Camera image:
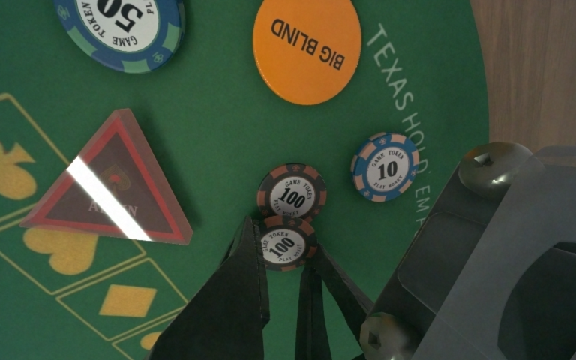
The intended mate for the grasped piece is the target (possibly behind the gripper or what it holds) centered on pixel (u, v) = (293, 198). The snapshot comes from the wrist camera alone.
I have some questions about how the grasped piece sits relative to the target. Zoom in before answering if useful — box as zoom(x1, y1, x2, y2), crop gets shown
zoom(210, 130, 410, 330)
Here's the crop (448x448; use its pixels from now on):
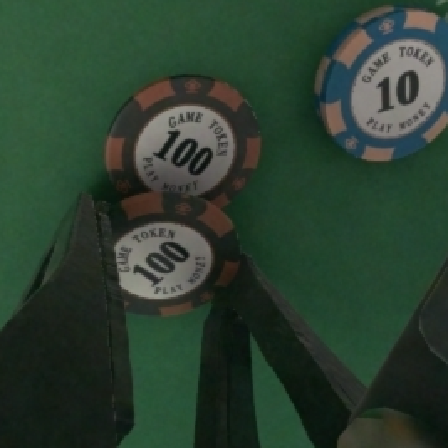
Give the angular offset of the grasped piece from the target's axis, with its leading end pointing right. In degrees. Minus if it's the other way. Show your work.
Leading end at [160, 253]
10 mm back along its center line: [162, 284]
If it were straight, that would be at [167, 279]
The difference has a component of 6.0 px left
At about 4.31 px/mm, that's 6.0 / 4.31 = 1.4 mm
Its rear end leans asin(1.4 / 10) = 8° that way, so its leading end points right
Final answer: 8
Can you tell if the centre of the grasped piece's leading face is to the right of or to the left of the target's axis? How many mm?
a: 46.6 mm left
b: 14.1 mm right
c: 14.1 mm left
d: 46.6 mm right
c
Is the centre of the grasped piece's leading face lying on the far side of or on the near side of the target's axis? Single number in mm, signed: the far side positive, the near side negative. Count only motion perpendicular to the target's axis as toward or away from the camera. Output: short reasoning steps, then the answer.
Leading end at [160, 253], target at [185, 154]
Gap along the axis ≈ 5.9 mm
Pushed straight on, it lands at [157, 239]
Its miss has a component of 70.4 px to the far side
Scale that way ≈ 3.33 px/mm
Offset = 70.4 / 3.33 = 21.1 mm
Final answer: 21.1
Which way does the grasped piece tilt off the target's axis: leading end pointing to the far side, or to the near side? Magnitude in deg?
5° to the near side
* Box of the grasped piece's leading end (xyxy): [81, 190, 238, 307]
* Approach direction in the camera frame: [-0.19, -0.35, 0.92]
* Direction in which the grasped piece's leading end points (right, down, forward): [-0.08, -0.47, 0.88]
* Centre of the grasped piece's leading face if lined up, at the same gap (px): [191, 164]
